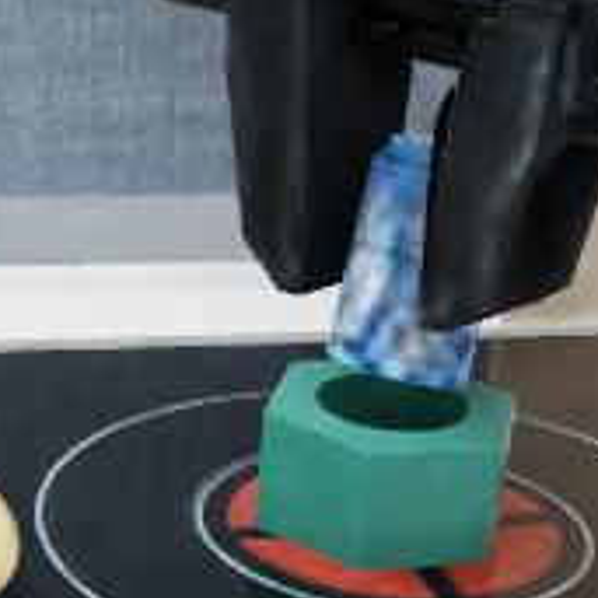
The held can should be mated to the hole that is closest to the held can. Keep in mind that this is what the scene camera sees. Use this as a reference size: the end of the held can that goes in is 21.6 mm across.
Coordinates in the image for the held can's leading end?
(394, 370)
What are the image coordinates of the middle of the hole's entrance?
(392, 401)
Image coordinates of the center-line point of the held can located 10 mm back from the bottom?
(410, 306)
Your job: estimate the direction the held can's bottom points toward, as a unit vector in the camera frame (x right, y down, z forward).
[-0.24, 0.96, 0.14]
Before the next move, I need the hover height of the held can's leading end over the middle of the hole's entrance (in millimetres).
5
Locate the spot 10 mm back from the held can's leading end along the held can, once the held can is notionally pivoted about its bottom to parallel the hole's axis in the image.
(401, 308)
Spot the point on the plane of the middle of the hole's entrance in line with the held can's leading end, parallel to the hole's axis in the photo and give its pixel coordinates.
(391, 401)
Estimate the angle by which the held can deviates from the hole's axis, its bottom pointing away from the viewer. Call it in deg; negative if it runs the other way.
-14
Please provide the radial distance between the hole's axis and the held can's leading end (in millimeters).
0
